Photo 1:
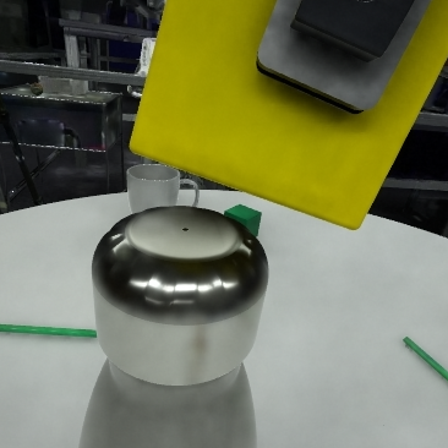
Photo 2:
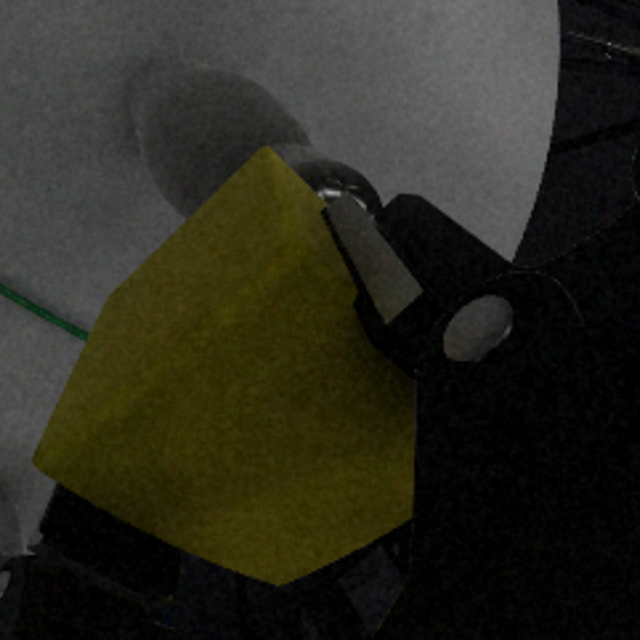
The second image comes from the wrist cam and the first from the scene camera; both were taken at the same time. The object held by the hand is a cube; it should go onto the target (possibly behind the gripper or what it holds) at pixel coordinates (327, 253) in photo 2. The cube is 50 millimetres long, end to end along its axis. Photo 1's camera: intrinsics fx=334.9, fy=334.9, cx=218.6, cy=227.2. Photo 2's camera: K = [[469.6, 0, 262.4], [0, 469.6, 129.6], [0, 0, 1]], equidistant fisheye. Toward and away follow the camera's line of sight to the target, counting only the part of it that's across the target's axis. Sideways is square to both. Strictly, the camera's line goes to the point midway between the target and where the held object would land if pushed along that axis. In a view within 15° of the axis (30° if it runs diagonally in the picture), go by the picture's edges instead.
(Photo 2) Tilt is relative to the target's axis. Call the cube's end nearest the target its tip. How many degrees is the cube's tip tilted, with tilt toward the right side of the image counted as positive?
11°
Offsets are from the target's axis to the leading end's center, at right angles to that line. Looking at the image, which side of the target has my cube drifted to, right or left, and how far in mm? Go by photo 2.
Left, 18.1 mm
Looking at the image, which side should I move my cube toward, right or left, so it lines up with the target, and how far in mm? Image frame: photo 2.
Right, 18.1 mm
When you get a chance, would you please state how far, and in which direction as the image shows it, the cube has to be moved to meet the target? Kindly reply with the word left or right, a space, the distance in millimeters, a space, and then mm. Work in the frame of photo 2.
right 18.1 mm
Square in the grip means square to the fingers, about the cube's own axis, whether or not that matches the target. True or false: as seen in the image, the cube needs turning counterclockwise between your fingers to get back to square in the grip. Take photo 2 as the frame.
False
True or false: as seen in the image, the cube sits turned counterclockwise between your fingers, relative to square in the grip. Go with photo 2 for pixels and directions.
True
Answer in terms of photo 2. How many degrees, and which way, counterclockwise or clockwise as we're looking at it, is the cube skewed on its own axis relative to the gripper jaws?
2 degrees counterclockwise
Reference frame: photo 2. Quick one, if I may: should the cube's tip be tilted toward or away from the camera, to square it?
Toward
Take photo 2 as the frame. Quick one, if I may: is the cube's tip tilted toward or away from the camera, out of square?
Away
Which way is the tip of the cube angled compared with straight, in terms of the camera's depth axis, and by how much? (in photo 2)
Away from the camera, 11°
